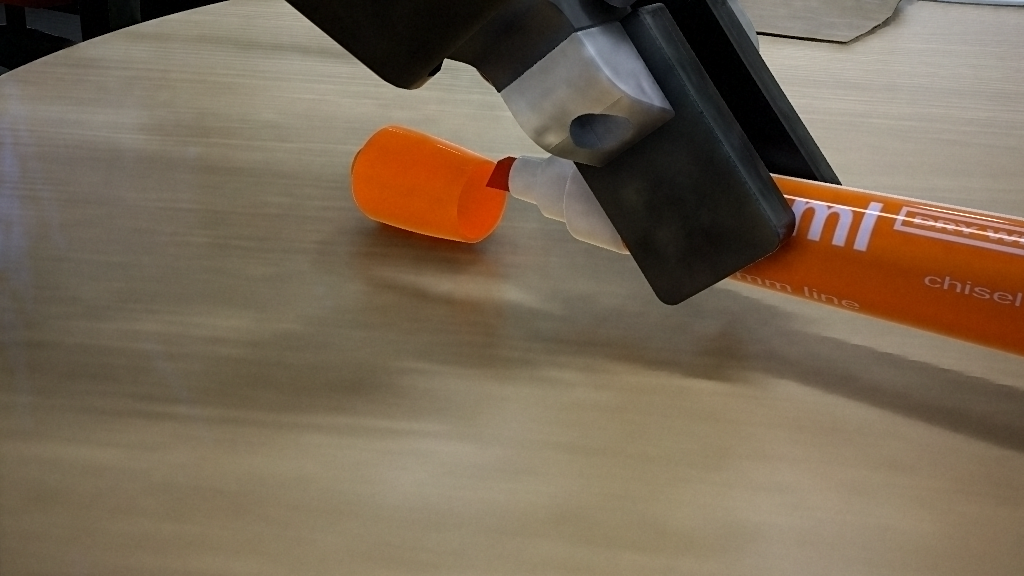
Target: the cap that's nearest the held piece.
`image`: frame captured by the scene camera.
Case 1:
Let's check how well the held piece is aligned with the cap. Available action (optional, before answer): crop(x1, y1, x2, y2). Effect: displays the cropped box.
crop(370, 60, 610, 300)
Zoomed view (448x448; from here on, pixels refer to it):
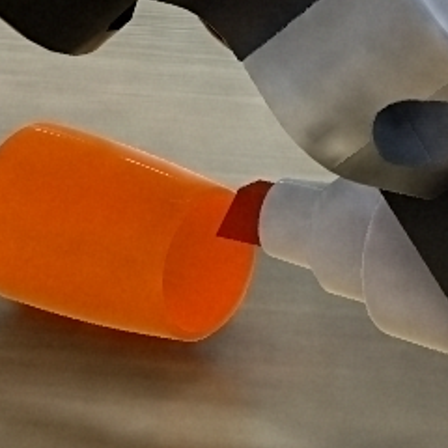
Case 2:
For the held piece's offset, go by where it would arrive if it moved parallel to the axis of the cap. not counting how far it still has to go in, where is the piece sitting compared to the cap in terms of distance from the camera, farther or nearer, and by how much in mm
nearer, 2 mm
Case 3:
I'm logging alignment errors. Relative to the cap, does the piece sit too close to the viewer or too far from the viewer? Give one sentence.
It sits too close to the viewer.
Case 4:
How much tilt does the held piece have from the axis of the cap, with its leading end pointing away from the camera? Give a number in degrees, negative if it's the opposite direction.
-4.3
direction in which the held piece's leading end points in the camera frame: [-0.83, -0.24, 0.50]
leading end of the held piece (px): [226, 215]
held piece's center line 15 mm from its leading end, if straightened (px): [356, 252]
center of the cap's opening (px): [207, 265]
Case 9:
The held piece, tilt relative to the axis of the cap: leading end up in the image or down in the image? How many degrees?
down, 2.8 degrees
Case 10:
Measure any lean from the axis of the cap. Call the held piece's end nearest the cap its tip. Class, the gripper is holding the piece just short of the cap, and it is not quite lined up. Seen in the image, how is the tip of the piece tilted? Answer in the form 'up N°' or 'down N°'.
down 2.8°
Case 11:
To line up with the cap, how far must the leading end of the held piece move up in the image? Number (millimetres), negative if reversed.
-5
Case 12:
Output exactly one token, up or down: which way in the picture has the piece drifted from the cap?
up
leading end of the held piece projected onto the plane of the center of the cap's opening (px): [210, 211]
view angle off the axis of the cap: 52.7 degrees
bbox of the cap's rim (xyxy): [162, 198, 250, 331]
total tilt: 5.1 degrees
